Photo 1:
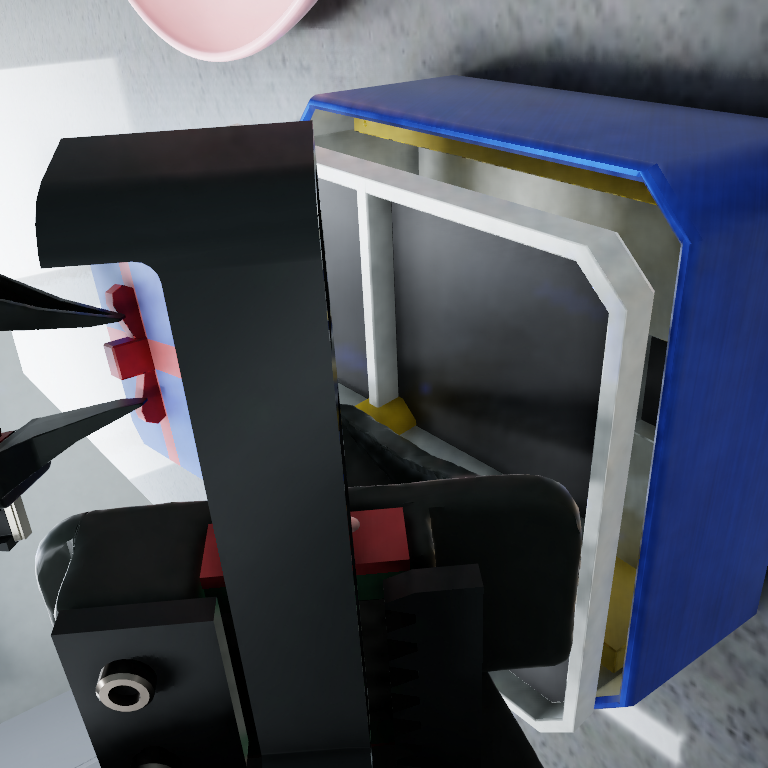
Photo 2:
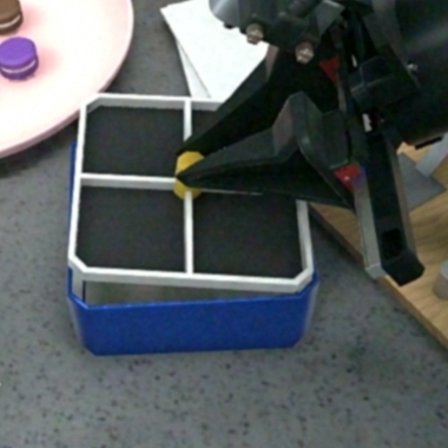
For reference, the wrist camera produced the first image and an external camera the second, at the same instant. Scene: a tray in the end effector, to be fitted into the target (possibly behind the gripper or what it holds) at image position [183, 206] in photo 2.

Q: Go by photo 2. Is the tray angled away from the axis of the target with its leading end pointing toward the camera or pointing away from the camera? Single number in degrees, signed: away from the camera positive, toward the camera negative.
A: +3
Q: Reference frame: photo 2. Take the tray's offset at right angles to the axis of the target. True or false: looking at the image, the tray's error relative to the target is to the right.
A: True
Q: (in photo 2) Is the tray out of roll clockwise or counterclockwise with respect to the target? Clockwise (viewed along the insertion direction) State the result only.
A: Clockwise
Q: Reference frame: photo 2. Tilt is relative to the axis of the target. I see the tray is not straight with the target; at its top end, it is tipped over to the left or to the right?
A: It is tipped to the right.
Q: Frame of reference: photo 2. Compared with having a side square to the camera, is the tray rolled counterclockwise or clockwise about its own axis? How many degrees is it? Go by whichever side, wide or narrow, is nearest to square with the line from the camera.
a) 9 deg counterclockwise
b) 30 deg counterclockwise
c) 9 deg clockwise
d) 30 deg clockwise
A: a
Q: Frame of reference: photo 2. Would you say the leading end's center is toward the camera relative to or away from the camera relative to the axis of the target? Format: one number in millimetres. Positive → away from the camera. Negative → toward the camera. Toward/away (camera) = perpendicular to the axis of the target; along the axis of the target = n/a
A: -1
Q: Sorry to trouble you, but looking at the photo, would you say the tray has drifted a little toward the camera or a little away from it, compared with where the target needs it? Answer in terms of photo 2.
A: toward
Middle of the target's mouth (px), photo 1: (441, 391)
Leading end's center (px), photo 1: (404, 413)
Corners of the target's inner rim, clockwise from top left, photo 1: (293, 101), (689, 189), (614, 729), (323, 486)
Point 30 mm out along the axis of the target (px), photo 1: (330, 434)
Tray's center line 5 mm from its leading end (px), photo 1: (388, 423)
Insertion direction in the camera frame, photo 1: [0.81, -0.30, 0.51]
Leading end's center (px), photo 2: (186, 192)
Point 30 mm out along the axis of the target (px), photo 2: (182, 166)
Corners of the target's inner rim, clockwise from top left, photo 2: (73, 134), (283, 117), (317, 293), (70, 306)
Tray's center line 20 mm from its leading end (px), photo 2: (191, 166)
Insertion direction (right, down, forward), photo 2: [0.15, 0.58, 0.80]
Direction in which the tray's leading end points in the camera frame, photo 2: [0.03, 0.54, 0.84]
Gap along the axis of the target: 12 mm
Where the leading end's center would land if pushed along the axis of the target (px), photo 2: (186, 207)
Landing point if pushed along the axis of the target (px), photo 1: (446, 396)
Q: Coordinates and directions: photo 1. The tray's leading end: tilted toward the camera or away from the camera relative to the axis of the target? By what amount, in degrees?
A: Away, 4 deg
